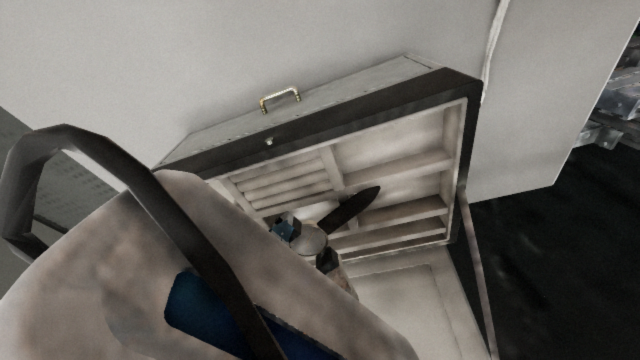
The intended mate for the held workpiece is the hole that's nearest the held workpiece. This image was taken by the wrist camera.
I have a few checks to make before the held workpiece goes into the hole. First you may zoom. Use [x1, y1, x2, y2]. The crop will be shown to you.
[190, 150, 370, 330]
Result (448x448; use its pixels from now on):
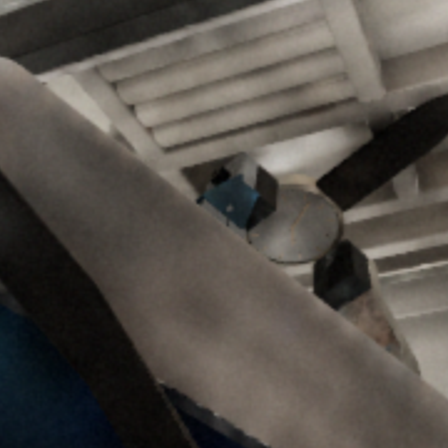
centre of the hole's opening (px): [292, 184]
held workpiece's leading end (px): [292, 212]
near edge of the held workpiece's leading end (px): [293, 171]
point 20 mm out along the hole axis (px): [291, 233]
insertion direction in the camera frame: [-0.03, -0.64, 0.77]
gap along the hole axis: 11.1 mm
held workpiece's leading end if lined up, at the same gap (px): [291, 210]
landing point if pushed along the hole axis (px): [293, 186]
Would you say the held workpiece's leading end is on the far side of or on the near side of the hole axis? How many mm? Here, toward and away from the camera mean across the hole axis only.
0.9 mm to the far side
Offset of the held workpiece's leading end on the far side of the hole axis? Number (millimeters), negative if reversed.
0.9
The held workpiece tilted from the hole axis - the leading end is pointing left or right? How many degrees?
0 degrees
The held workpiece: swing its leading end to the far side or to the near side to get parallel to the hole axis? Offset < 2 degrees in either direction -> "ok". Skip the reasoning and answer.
near side
